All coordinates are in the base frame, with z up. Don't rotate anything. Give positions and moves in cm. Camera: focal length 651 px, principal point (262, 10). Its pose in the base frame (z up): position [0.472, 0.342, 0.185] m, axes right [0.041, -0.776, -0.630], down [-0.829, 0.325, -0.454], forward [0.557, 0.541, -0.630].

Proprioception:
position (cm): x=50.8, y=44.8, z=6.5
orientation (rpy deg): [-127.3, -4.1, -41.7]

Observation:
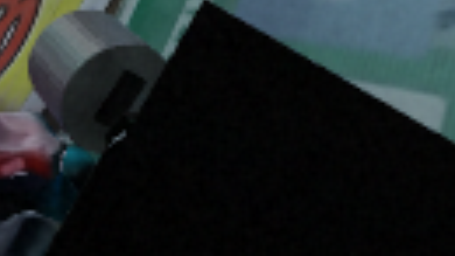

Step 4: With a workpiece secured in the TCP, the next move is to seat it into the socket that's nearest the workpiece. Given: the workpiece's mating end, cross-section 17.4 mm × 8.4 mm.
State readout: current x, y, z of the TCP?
x=50.8, y=44.8, z=6.5
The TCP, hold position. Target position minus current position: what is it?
x=0.0, y=0.0, z=0.0
